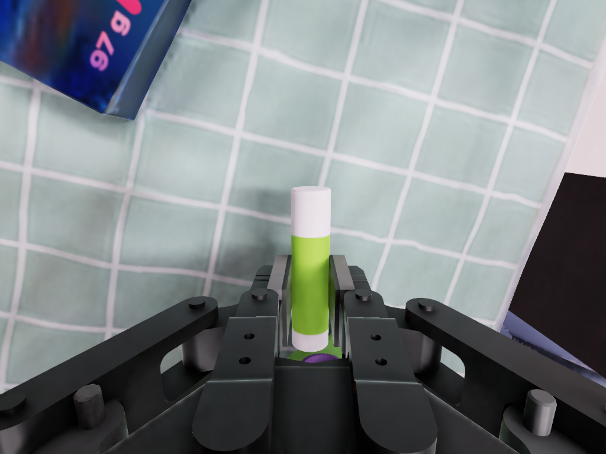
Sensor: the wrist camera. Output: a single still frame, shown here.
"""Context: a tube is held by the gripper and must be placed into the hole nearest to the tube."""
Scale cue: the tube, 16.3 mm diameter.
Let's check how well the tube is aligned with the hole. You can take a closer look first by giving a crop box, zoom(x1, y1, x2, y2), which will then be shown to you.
zoom(220, 210, 420, 410)
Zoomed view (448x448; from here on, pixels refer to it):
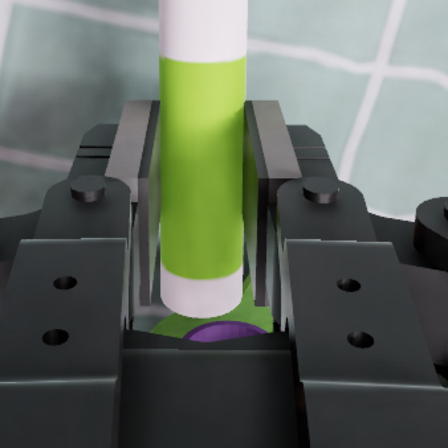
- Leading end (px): (201, 297)
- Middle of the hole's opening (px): (229, 351)
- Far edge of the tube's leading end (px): (202, 276)
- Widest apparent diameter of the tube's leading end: 81 px
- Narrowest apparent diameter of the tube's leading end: 43 px
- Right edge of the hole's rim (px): (274, 352)
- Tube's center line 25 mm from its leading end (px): (202, 181)
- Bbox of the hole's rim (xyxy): [184, 324, 274, 380]
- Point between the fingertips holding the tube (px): (202, 161)
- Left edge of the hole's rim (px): (184, 349)
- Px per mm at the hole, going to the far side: 3.2
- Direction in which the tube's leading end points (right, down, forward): [0.00, 0.97, 0.22]
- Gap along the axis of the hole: 7.3 mm
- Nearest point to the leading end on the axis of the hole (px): (230, 318)
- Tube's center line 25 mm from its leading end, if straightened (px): (202, 183)
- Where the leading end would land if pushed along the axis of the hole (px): (201, 329)
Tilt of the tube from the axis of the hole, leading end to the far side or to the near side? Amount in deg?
2° to the near side
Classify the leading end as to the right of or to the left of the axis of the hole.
Left
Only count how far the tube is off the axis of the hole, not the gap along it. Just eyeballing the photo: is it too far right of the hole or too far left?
It's too far left.
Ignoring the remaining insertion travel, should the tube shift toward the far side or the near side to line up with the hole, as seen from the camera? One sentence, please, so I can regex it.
It should shift toward the near side.
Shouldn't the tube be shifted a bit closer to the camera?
Yes
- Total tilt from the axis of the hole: 2°
